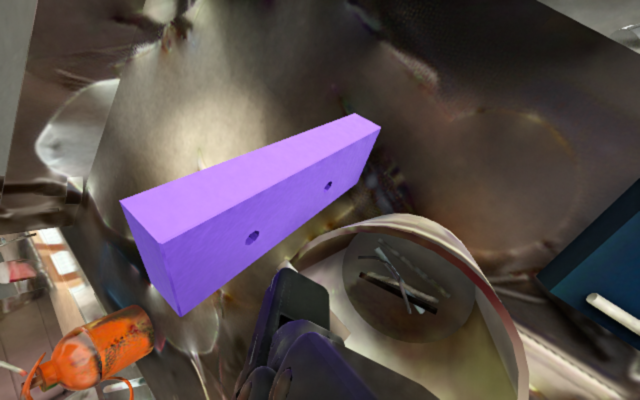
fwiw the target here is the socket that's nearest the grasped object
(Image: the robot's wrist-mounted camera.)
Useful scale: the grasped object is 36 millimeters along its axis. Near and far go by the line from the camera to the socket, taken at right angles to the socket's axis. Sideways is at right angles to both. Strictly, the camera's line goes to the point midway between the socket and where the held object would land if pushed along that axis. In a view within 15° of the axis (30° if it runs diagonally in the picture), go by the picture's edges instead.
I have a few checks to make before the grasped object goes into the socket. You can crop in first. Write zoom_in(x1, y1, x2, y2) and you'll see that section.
zoom_in(220, 210, 320, 310)
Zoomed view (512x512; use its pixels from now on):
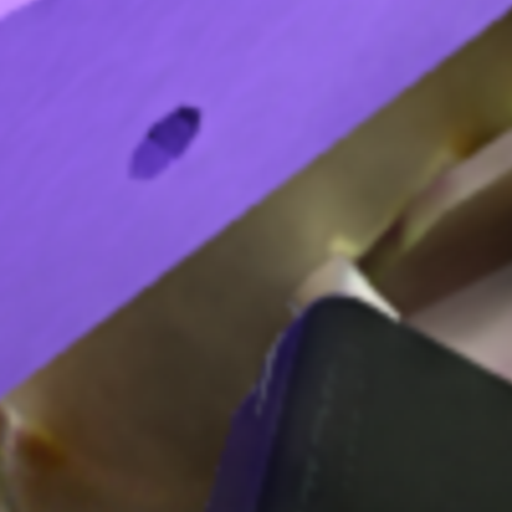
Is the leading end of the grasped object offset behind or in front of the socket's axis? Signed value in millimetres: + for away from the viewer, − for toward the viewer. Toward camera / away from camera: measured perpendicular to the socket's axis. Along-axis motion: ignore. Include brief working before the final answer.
Leading end at [316, 280], socket at [165, 143]
Gap along the axis ≈ 16.9 mm
Pushed straight in, it lands at [170, 152]
Its miss has a component of 9.4 px away from the viewer
Scale that way ≈ 5.19 px/mm
Offset = 9.4 / 5.19 = 1.8 mm
Final answer: +1.8
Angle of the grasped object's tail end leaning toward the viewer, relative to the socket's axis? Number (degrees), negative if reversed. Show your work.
Leading end at [316, 280]
10 mm back along its center line: [400, 376]
If it were straight, that would be at [410, 363]
The difference has a component of 2.2 px away from the viewer
At about 2.65 px/mm, that's 2.2 / 2.65 = 0.8 mm
Its tail end leans asin(0.8 / 10) = 5° that way, so its leading end points toward the viewer
Final answer: -5
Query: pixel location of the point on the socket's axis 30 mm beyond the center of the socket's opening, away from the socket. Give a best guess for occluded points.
[439, 383]
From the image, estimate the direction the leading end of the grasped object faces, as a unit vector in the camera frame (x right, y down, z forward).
[-0.69, -0.67, 0.29]
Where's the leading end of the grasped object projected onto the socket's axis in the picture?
[313, 272]
